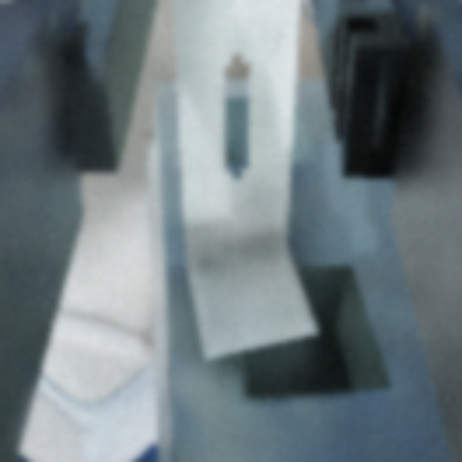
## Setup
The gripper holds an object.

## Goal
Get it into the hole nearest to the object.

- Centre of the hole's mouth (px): (303, 325)
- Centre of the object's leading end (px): (248, 297)
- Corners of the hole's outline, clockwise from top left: (225, 271), (351, 265), (392, 388), (243, 400)
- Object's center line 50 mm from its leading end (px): (252, 60)
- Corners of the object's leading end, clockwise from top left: (185, 265), (285, 246), (318, 333), (205, 359)
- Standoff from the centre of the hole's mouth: 3 mm
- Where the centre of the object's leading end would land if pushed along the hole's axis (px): (247, 307)
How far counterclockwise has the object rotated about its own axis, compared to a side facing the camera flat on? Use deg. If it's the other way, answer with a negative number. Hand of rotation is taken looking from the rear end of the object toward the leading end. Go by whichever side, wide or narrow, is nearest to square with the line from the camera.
+16
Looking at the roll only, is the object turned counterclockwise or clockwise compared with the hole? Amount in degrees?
Counterclockwise, 6°
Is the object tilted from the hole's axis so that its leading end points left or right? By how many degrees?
Right, 5°
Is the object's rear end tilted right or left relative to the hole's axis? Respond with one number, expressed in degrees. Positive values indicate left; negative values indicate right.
+5
